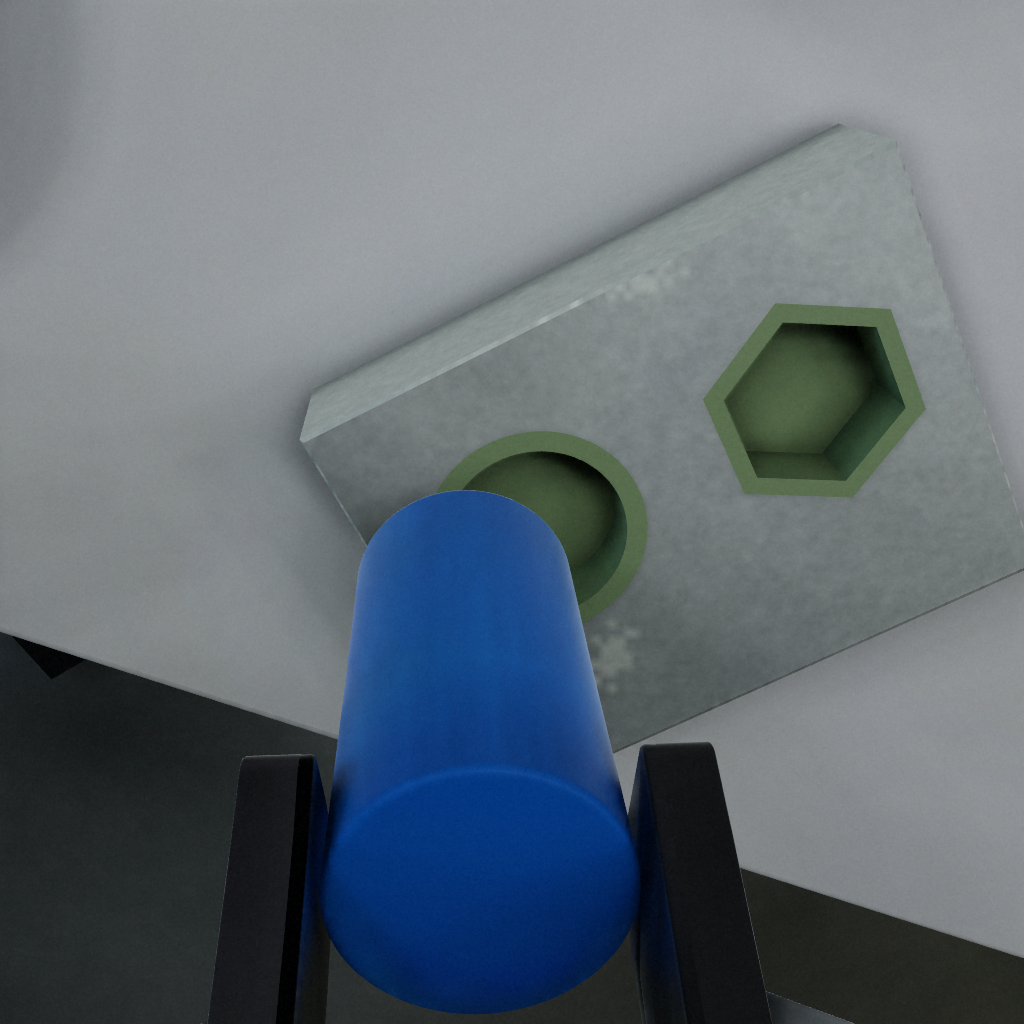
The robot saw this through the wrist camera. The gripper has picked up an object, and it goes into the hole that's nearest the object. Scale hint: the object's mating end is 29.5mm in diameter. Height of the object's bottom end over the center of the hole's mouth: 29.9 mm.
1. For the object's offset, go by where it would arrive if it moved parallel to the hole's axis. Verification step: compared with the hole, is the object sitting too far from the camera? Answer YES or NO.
NO
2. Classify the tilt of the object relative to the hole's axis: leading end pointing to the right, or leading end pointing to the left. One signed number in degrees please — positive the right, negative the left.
1
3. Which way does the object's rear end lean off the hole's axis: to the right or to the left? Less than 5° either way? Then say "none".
none
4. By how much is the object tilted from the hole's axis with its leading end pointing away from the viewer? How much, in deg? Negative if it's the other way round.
-1
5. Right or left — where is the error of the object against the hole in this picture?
Left
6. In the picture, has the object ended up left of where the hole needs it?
Yes
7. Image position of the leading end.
(464, 585)
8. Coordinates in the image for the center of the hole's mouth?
(536, 536)
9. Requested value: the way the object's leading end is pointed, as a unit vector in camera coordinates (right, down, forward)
[-0.06, -0.42, 0.91]
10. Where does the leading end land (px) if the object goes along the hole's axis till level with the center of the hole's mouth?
(457, 500)
